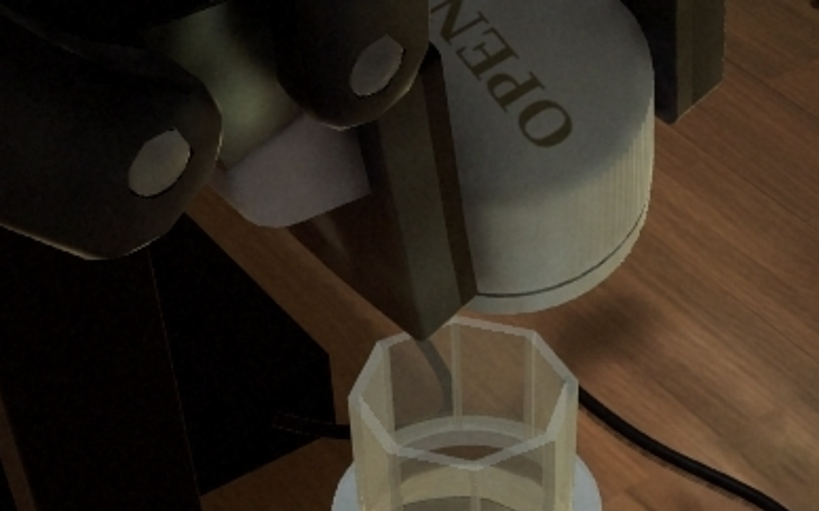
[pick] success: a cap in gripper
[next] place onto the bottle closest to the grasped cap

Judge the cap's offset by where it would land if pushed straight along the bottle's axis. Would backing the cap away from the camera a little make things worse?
Yes
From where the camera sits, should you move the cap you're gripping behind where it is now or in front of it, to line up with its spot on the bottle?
In front
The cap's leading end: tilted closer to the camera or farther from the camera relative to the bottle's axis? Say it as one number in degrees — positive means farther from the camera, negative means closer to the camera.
22
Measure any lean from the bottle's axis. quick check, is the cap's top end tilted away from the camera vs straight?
no
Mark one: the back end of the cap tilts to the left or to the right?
left
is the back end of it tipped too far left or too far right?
left
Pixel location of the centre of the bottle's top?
(464, 388)
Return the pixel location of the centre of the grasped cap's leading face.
(505, 186)
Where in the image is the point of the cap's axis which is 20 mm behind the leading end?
(499, 74)
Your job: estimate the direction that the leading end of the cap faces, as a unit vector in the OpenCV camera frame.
[-0.02, 0.36, 0.93]
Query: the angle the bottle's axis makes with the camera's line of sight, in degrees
47°
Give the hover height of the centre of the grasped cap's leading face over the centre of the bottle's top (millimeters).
21.0 mm
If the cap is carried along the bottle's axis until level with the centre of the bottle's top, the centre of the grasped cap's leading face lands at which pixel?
(506, 336)
